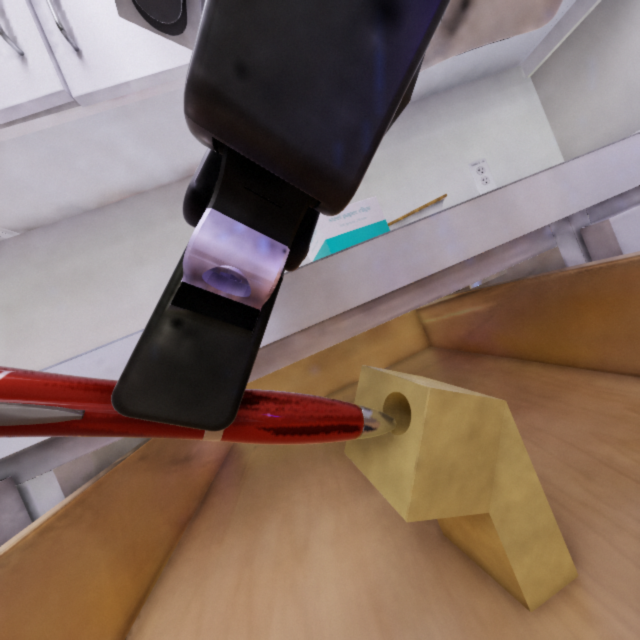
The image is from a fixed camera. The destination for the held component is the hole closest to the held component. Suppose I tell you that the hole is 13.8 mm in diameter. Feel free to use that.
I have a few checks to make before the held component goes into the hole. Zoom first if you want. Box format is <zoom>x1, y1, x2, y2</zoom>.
<zoom>230, 330, 440, 540</zoom>
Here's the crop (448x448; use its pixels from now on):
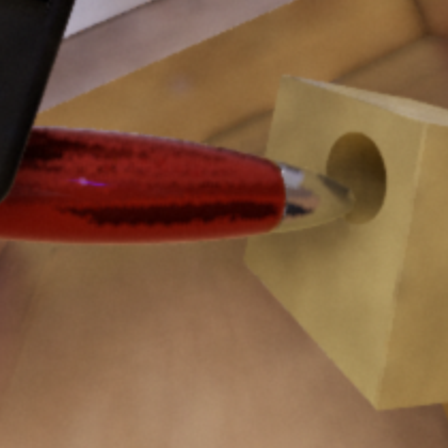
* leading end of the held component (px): (347, 199)
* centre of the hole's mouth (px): (354, 176)
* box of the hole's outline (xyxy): [325, 131, 386, 224]
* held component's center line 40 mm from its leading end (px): (97, 185)
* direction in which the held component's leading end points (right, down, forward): [0.90, 0.22, 0.39]
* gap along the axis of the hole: 1 mm
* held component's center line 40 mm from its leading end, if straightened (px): (97, 177)
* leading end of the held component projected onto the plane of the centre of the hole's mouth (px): (353, 199)
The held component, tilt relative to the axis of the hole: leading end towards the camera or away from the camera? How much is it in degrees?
away, 1 degree
